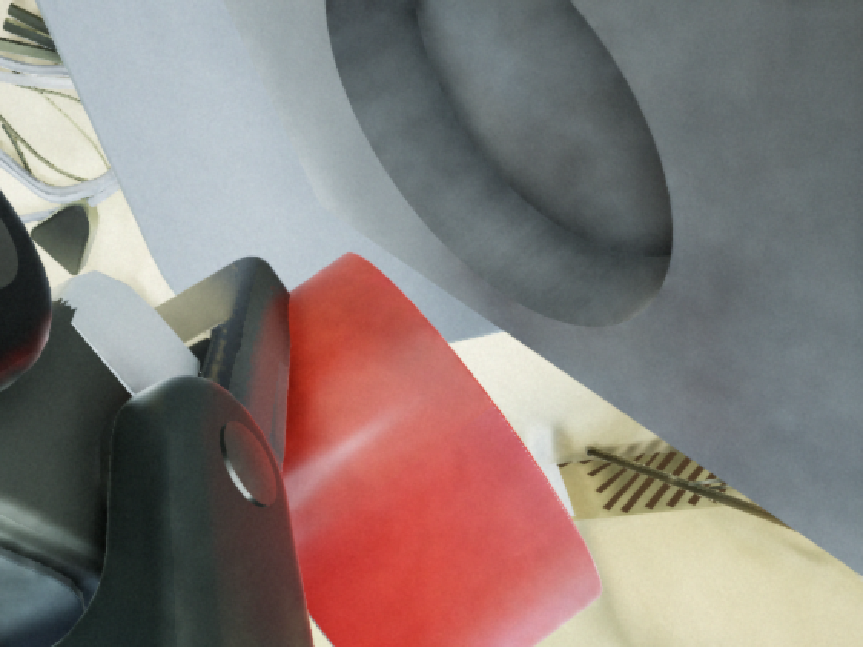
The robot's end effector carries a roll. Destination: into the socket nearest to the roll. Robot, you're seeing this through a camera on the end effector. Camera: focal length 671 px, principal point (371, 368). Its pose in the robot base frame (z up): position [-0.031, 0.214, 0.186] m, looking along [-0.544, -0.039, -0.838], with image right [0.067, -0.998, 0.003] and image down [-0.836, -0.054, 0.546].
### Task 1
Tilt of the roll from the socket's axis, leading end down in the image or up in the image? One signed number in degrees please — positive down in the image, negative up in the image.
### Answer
6
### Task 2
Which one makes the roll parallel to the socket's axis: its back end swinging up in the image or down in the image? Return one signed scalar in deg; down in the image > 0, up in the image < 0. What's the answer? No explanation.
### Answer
6
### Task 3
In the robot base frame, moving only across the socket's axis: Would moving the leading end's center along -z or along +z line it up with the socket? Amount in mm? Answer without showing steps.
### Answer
-z, 2 mm
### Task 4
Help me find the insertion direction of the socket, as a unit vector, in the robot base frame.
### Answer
[0.49, -0.71, -0.50]
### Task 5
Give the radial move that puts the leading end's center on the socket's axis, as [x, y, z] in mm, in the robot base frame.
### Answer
[21.0, 15.7, -1.6]
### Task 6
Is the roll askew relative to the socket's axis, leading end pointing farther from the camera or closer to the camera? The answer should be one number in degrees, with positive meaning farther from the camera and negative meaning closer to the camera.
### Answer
-6
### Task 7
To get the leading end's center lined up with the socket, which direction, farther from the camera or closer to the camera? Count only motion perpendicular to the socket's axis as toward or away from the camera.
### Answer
Closer
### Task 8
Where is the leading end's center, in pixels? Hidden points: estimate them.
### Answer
(462, 420)
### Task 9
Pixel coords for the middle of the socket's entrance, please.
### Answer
(474, 150)
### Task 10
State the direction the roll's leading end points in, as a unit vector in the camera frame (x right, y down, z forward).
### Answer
[0.81, -0.58, 0.07]
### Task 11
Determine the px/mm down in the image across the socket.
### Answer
8.6
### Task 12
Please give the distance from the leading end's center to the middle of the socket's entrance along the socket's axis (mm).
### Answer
20 mm
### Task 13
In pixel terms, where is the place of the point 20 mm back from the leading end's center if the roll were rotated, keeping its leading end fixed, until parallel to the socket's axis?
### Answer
(345, 528)
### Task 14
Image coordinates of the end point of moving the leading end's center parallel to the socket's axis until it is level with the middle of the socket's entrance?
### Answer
(569, 322)
